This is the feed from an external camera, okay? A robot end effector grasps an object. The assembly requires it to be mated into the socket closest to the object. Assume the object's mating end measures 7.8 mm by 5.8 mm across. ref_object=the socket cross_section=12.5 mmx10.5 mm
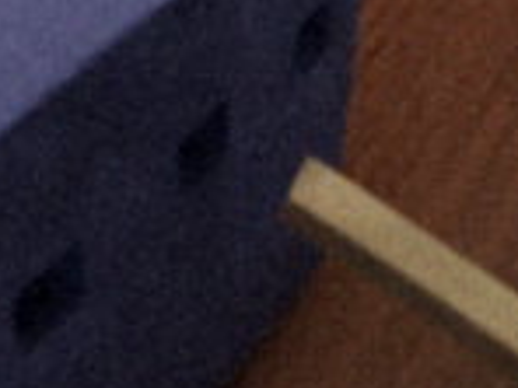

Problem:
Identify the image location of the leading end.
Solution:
[289, 184]

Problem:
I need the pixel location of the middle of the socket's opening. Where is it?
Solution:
[204, 150]

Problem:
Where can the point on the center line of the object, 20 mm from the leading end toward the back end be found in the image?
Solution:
[422, 269]

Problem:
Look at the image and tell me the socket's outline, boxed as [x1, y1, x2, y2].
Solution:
[178, 94, 229, 206]

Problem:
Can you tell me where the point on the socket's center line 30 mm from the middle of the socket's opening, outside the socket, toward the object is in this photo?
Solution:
[413, 235]

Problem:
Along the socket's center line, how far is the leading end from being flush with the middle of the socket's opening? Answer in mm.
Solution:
12.8 mm

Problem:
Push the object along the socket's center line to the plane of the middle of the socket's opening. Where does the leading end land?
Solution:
[204, 150]

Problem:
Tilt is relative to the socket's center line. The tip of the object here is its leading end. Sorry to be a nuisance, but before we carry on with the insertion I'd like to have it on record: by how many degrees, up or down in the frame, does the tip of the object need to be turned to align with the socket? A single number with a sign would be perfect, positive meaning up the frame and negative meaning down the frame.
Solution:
-9.9°

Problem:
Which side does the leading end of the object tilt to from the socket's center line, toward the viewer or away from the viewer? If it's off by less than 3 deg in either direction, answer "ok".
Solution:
toward

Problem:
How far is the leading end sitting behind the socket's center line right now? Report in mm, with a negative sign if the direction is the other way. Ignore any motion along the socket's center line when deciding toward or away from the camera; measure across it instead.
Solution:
-0.1
